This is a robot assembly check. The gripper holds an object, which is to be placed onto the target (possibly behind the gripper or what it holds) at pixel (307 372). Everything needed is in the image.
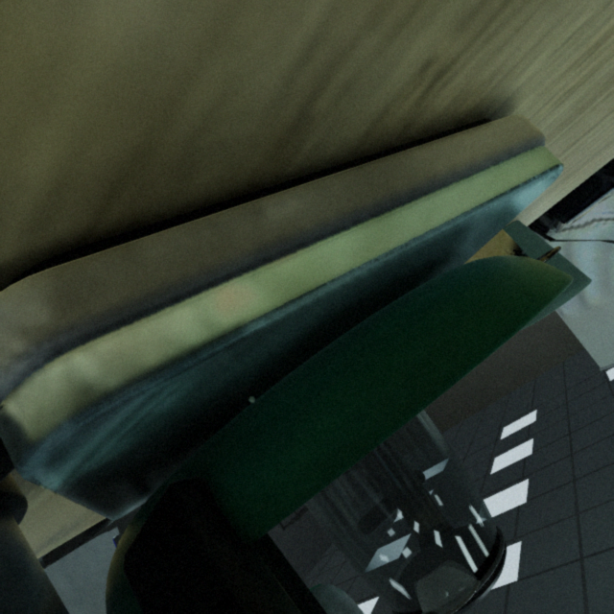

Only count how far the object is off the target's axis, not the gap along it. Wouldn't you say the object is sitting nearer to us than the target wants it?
No
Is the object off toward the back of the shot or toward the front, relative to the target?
Toward the back
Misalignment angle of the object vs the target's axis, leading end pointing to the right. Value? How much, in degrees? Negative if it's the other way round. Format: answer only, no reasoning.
-1
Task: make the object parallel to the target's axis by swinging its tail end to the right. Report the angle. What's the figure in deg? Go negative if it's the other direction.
-1
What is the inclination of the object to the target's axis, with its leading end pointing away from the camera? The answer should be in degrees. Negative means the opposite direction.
3
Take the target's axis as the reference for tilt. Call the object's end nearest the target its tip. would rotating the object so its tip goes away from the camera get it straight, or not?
no
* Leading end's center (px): (319, 393)
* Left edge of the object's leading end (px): (158, 517)
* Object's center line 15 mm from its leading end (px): (342, 425)
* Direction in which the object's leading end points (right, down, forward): [-0.59, -0.75, 0.29]
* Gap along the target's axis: 6.9 mm
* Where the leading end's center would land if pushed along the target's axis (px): (309, 379)
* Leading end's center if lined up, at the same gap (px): (319, 389)
